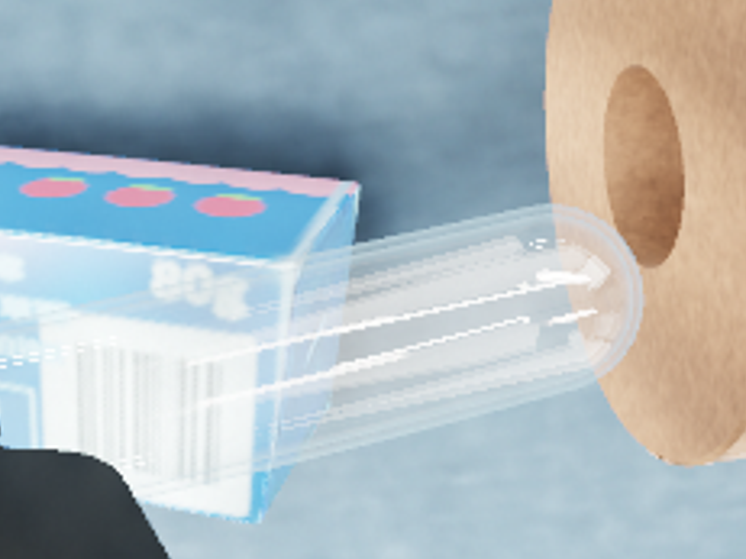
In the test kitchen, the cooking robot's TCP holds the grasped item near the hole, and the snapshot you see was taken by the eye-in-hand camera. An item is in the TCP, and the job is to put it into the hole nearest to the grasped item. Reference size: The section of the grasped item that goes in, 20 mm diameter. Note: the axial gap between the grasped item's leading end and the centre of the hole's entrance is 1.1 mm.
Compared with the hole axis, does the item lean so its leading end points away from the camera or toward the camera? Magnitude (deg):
Away, 7 degrees
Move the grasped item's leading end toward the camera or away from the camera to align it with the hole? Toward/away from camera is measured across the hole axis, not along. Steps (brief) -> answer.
Leading end at [629, 278], hole at [640, 166]
Gap along the axis ≈ 1.1 mm
Pushed straight in, it lands at [639, 277]
Its miss has a component of 12.3 px away from the camera
Scale that way ≈ 3.53 px/mm
Offset = 12.3 / 3.53 = 3.5 mm
Final answer: Toward
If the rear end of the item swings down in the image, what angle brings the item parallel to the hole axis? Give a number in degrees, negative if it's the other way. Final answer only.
-7
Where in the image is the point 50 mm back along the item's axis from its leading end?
[185, 385]
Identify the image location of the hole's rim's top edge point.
[628, 65]
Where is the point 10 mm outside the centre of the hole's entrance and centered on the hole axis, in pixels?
[554, 173]
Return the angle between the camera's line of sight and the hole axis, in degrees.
67 degrees
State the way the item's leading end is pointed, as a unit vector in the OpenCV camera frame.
[0.97, -0.21, 0.13]
